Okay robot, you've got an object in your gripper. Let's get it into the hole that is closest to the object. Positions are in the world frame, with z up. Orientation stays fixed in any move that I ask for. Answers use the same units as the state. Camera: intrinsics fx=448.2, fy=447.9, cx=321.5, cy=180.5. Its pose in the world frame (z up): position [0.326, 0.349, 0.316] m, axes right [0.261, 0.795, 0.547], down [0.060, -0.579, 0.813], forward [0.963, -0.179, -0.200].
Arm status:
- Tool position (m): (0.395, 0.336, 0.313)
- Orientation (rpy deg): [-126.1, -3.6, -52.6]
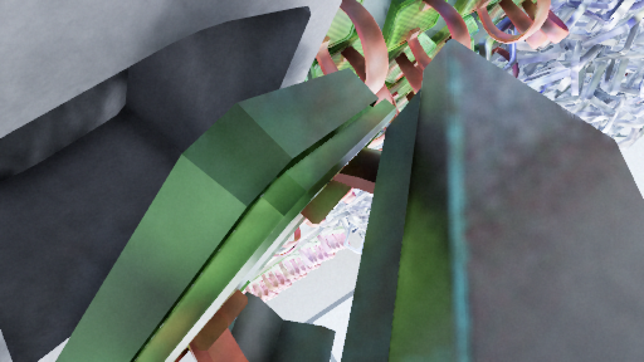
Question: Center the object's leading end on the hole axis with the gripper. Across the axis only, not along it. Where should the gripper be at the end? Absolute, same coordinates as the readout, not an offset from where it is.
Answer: (0.392, 0.334, 0.314)
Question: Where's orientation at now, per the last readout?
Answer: [-126.1, -3.6, -52.6]
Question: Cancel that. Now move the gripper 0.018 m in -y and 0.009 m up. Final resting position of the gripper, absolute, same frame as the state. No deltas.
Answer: (0.395, 0.318, 0.322)
